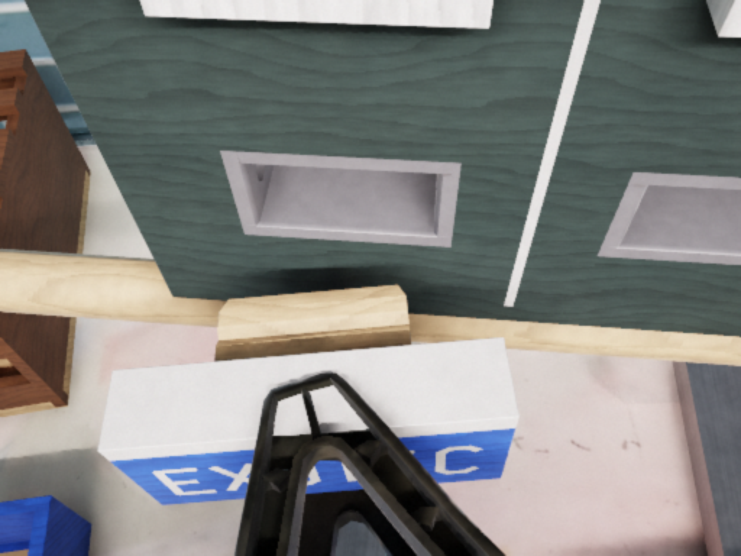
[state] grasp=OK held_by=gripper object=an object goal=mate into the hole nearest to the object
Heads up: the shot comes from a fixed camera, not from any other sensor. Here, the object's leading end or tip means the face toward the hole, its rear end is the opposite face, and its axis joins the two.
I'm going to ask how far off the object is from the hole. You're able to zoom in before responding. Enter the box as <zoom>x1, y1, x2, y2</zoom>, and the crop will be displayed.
<zoom>140, 136, 560, 556</zoom>
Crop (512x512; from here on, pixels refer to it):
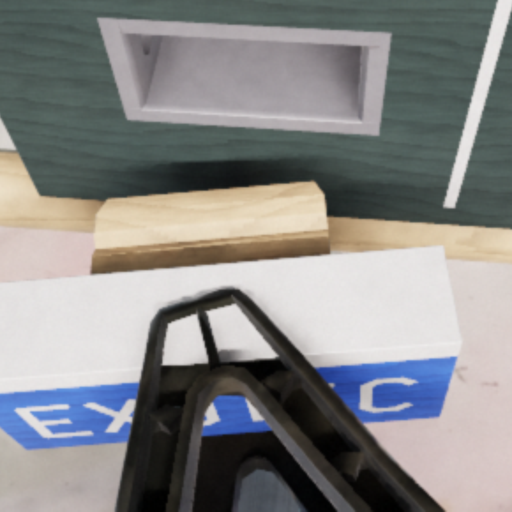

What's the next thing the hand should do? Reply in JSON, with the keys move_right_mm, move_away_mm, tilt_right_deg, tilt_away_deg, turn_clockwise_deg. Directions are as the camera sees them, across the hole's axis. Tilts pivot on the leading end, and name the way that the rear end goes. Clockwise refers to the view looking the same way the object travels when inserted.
{"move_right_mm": 1.7, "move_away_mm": -15.8, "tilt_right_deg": -9, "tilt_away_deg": 2, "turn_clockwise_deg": 3}

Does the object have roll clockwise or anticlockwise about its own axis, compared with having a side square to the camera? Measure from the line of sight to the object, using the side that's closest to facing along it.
anticlockwise
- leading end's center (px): (216, 211)
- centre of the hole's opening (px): (247, 80)
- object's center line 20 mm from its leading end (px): (217, 310)
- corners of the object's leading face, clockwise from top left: (102, 197), (317, 178), (320, 225), (124, 242)
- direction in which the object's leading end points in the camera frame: [-0.06, -0.82, 0.57]
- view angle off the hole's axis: 50°
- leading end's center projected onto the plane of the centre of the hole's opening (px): (230, 129)
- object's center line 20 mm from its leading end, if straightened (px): (199, 310)
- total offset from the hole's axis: 15.8 mm
